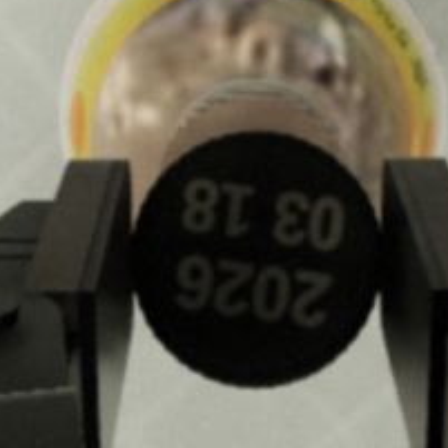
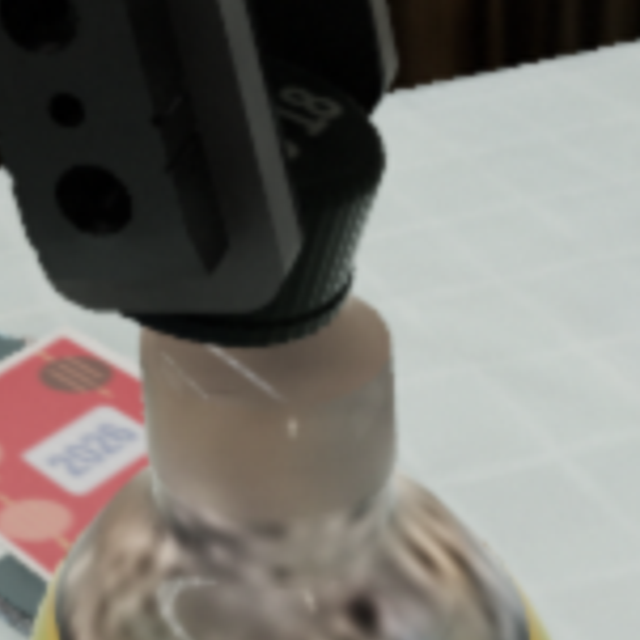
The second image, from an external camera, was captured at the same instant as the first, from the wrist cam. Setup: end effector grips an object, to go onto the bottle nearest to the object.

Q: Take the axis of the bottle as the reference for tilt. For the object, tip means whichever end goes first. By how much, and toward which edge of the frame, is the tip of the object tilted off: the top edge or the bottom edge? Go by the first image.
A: 18° toward the bottom edge
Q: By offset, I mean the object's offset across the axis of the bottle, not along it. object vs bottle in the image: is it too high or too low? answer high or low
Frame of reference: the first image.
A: low
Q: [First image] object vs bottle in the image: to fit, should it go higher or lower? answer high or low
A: high
